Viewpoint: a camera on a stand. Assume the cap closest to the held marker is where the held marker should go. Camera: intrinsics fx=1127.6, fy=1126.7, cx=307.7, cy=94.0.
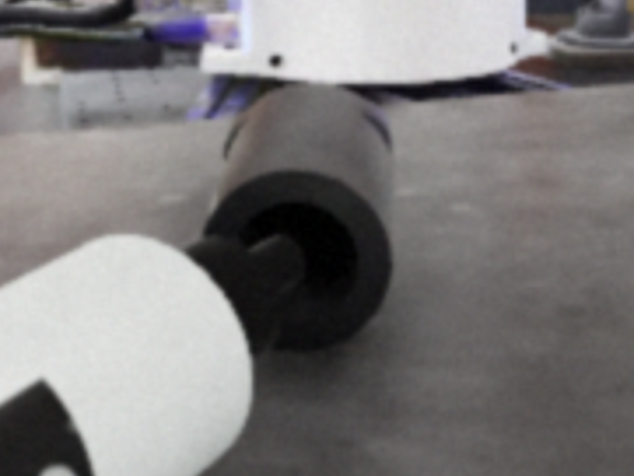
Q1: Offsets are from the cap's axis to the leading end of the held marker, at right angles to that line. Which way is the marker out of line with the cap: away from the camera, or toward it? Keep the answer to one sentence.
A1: It is out of line toward the camera.
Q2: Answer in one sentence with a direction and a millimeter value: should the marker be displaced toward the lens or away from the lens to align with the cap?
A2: It should be displaced 2.0 mm away from the lens.
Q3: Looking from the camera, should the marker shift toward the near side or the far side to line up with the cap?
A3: Far side
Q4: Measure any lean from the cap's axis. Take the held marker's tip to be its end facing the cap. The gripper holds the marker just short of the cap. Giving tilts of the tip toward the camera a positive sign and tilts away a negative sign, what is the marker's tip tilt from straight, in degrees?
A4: +4°
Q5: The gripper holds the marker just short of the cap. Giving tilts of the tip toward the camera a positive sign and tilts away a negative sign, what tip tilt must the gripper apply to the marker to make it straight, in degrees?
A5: -4°
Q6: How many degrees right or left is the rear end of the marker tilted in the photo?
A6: 24° left.
